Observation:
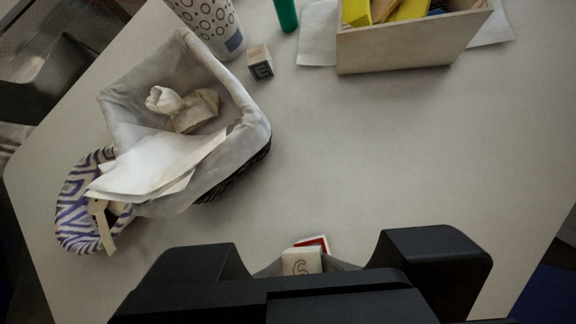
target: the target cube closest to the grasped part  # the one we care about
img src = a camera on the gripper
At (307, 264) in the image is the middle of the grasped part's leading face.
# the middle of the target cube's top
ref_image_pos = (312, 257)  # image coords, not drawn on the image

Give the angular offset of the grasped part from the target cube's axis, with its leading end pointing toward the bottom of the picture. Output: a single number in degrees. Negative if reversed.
2
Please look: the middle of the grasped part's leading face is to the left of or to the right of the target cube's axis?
Left
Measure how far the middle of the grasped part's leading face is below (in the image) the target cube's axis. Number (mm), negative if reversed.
4.0
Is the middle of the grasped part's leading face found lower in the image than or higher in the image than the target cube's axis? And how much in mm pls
Lower, 4.0 mm
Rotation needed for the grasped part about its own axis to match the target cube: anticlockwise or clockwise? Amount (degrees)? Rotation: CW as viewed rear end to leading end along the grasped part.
Anticlockwise, 8°
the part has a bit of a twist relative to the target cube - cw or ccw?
cw
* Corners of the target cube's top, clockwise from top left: (292, 244), (322, 237), (333, 272), (301, 278)
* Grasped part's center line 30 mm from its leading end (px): (302, 273)
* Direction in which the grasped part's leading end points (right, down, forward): [0.21, 0.29, 0.93]
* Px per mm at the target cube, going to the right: 1.1
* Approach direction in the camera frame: [0.25, 0.27, 0.93]
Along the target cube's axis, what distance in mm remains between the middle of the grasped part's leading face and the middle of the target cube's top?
Can't tell exactly from nearly end-on: about 0 to 15 mm. A side view would settle it.
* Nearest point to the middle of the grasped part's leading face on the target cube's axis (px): (311, 259)
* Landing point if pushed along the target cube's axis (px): (308, 262)
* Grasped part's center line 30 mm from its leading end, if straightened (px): (300, 274)
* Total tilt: 3°
